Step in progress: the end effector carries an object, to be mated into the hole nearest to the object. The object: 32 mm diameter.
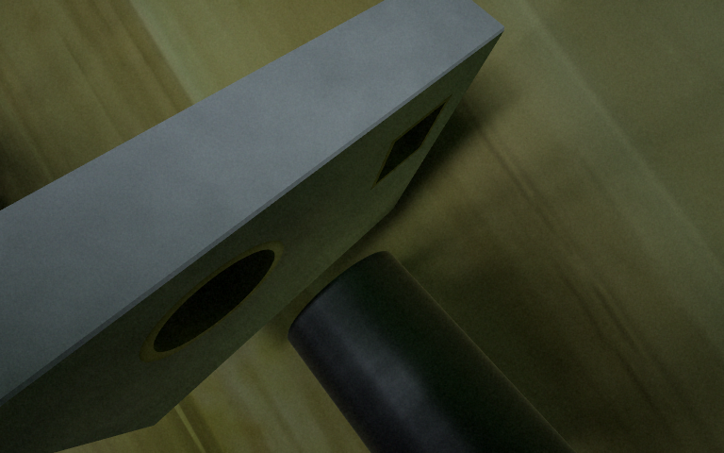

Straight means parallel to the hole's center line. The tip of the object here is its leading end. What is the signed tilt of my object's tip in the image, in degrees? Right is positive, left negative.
5°
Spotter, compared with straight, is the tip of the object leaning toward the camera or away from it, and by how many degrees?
Away from the camera, 9°
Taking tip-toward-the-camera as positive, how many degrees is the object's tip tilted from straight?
-9 degrees
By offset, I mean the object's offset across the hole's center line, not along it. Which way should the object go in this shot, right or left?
It should go left.
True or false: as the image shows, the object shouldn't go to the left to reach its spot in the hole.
False
